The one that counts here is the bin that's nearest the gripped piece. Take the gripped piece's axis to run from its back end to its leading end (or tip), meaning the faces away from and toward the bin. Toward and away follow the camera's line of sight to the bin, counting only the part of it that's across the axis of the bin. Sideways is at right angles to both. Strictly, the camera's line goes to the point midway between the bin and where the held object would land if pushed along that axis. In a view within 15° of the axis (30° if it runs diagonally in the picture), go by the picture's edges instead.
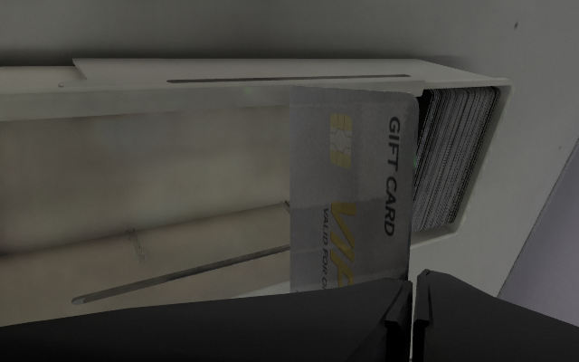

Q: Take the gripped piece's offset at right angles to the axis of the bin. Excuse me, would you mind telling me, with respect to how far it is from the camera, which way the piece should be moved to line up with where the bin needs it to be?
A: Farther from the camera
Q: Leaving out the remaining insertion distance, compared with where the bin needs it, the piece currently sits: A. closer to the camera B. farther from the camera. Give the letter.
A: A
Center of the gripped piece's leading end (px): [290, 224]
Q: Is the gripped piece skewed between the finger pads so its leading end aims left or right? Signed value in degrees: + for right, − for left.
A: -41
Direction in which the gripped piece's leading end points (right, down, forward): [-0.43, -0.22, 0.87]
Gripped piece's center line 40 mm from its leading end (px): [365, 276]
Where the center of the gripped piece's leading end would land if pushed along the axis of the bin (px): [242, 174]
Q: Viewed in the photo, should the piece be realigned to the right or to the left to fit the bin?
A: Right
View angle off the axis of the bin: 45 degrees
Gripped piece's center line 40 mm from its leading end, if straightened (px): [373, 311]
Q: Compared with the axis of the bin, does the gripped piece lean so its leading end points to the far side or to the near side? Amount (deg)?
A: Far side, 16 degrees
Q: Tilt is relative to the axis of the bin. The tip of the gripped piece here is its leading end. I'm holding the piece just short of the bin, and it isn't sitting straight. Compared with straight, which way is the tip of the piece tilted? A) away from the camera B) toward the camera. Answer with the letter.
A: A
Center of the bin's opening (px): [283, 203]
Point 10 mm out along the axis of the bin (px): [295, 215]
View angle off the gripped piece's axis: 32 degrees
